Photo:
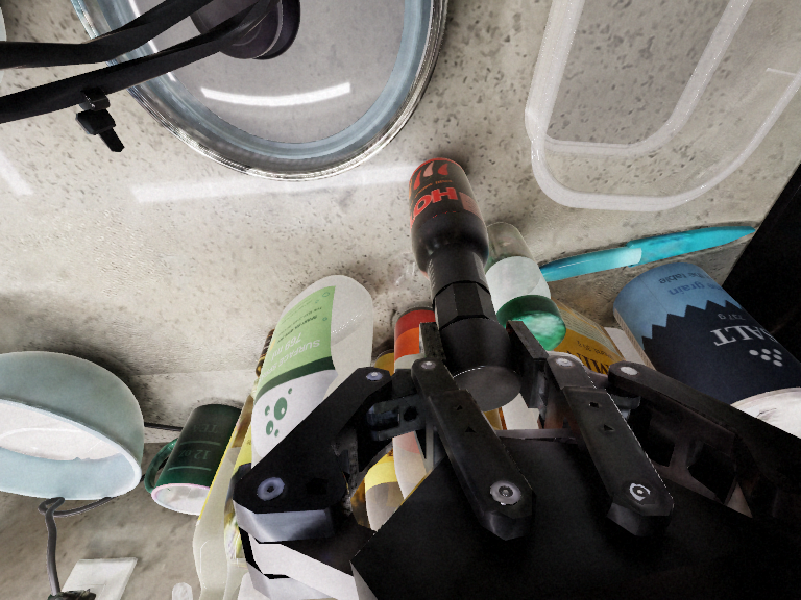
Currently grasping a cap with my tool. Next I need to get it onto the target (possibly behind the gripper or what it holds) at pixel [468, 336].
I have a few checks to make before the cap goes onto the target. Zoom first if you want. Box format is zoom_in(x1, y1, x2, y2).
zoom_in(390, 290, 520, 420)
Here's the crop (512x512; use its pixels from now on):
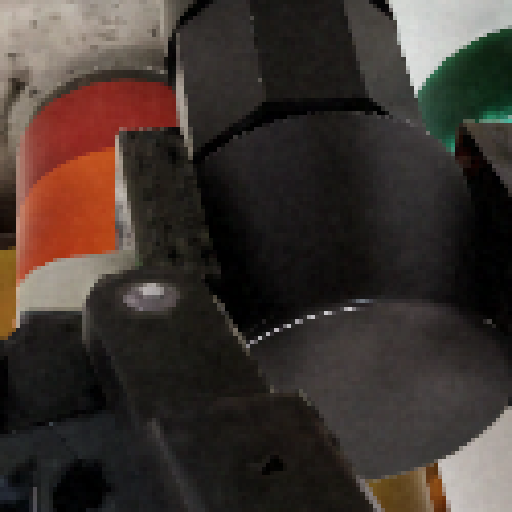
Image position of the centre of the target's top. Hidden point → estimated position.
(307, 182)
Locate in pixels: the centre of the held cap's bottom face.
(315, 215)
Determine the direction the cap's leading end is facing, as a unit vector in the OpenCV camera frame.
[-0.02, -0.66, 0.76]
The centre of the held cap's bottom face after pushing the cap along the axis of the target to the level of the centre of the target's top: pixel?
(310, 192)
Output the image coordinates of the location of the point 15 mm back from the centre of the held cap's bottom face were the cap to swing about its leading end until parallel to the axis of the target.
(336, 319)
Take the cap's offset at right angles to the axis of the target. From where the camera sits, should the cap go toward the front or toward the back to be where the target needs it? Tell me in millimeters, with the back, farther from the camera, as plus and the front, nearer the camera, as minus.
-1.8 mm
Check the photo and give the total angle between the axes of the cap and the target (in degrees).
1
